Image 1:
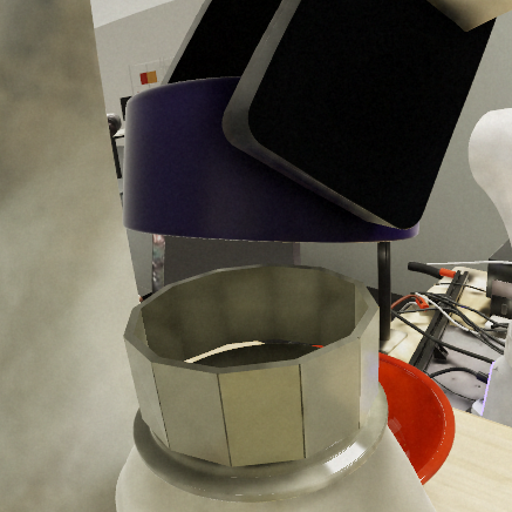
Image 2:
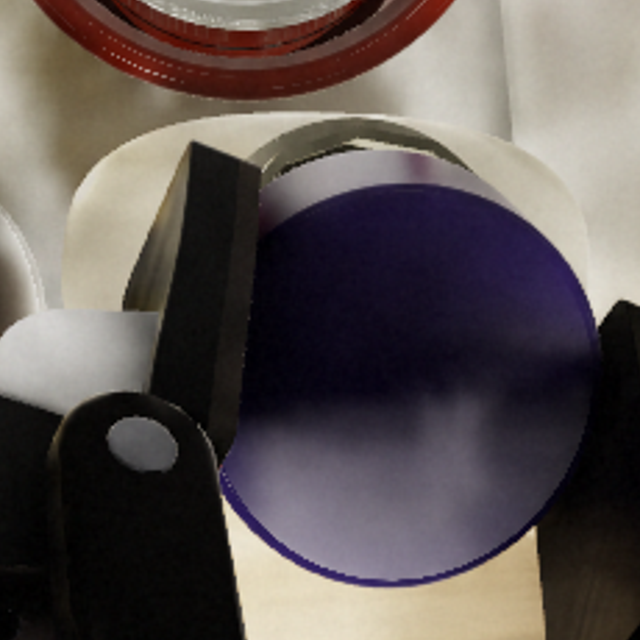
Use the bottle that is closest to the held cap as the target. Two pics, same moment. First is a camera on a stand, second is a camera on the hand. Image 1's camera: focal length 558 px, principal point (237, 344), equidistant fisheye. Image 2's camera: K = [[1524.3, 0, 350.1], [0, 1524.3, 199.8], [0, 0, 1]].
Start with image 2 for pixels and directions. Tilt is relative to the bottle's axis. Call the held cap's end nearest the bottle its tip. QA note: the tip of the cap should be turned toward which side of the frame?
Right

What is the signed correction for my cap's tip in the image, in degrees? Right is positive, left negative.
3°

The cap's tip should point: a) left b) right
b

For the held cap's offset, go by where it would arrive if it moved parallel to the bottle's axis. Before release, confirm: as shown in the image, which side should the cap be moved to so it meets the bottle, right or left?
Right

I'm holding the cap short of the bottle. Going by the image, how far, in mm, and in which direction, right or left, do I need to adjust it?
0.8 mm, right

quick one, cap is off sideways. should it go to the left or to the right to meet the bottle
to the right

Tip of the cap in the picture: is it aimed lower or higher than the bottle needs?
higher

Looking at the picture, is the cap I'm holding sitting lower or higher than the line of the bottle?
lower
